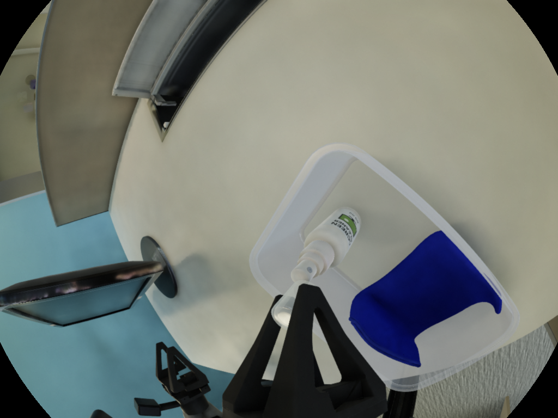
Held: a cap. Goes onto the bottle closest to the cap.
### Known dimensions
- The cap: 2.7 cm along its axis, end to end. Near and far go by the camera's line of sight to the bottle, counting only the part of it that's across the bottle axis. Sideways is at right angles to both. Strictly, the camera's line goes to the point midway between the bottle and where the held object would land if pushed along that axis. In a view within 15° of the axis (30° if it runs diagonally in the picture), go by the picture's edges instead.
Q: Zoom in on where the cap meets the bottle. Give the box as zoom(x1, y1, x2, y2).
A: zoom(250, 230, 350, 330)
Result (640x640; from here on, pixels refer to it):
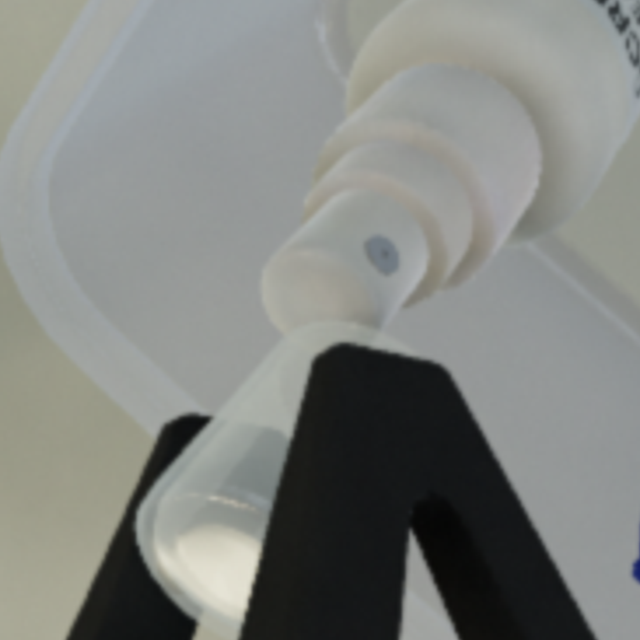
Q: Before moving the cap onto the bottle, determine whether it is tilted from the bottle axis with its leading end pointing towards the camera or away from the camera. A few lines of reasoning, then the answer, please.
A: If it were straight, the cap would be seen about 44° from end-on
It's seen about 47° from end-on
Its rear end leans 47 - 44 = 3° away from the camera, so its leading end points towards the camera
Answer: Towards
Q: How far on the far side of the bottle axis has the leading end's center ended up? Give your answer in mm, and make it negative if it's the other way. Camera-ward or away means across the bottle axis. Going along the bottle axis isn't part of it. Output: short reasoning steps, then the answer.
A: Leading end at (364, 403), bottle at (316, 306)
Gap along the axis ≈ 2.4 mm
Pushed straight on, it lands at (374, 390)
Its miss has a component of 30.1 px away from the camera
Scale that way ≈ 7.21 px/mm
Offset = 30.1 / 7.21 = 4.2 mm
Answer: 4.2
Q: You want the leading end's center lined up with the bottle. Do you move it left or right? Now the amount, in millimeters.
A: Left, 10.2 mm
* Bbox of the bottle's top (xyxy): [257, 248, 377, 362]
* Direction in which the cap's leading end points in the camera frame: [0.53, -0.30, 0.79]
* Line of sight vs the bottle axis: 42°
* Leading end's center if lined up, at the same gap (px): (305, 318)
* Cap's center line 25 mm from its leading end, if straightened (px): (245, 554)
